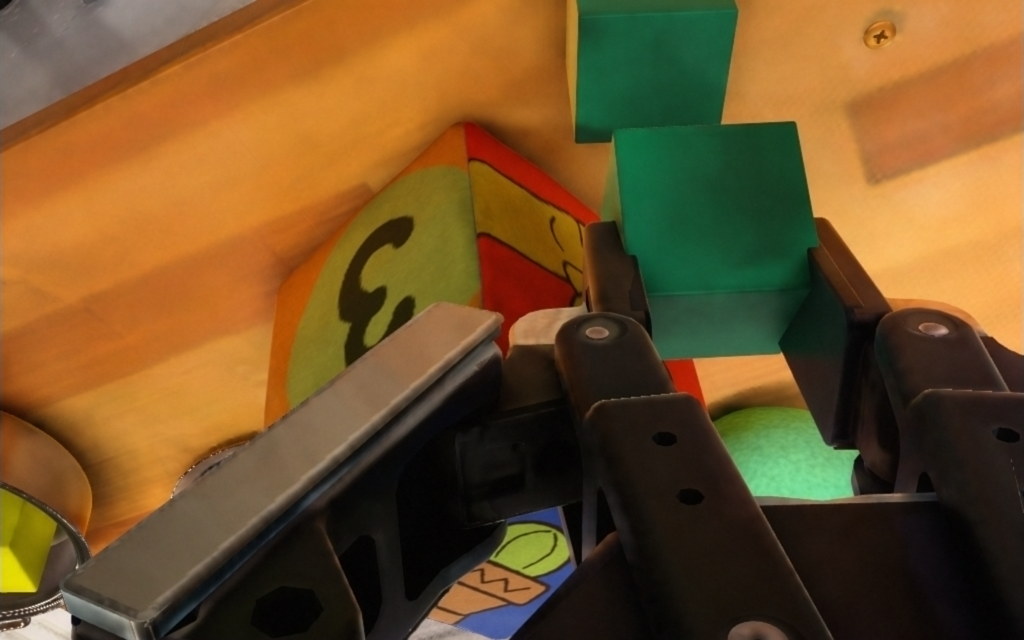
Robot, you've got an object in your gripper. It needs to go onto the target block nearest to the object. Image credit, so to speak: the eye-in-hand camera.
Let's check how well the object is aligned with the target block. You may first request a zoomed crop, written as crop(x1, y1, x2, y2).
crop(390, 0, 930, 540)
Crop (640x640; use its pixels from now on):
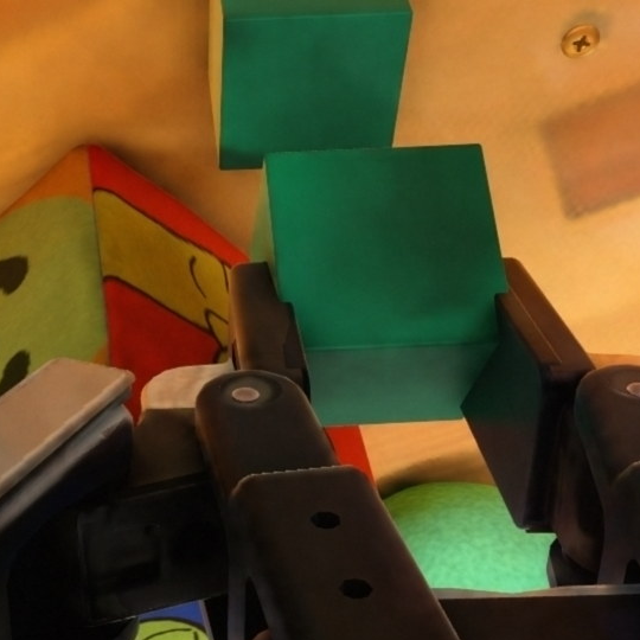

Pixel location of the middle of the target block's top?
(311, 96)

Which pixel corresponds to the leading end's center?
(356, 202)

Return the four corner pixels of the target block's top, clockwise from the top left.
(222, 17), (415, 10), (391, 166), (218, 173)

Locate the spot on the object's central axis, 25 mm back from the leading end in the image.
(377, 361)

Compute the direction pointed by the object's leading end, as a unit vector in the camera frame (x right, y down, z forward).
[-0.05, -0.93, 0.38]

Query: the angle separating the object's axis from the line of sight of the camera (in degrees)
60.6°

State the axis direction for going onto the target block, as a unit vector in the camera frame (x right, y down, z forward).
[-0.03, -0.74, 0.68]

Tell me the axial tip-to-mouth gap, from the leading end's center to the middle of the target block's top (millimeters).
28.3 mm

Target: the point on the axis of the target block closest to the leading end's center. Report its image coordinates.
(335, 208)

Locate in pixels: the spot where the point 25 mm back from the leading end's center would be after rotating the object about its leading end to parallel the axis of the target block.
(385, 324)

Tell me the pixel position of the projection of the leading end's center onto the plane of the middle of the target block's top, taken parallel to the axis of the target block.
(330, 90)

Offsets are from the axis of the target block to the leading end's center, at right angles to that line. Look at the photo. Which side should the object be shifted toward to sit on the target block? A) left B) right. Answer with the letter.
A

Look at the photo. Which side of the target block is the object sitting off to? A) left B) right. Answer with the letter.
B

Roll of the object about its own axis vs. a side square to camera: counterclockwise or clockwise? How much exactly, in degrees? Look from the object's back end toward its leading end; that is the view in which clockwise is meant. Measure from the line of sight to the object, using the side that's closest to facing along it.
Clockwise, 12.5°

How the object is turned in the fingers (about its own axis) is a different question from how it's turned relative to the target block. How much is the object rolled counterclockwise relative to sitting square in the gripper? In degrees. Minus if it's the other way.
-0.8

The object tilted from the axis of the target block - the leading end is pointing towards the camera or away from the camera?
Towards

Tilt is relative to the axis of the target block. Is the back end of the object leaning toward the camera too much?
No

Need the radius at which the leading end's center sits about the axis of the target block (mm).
3.1 mm
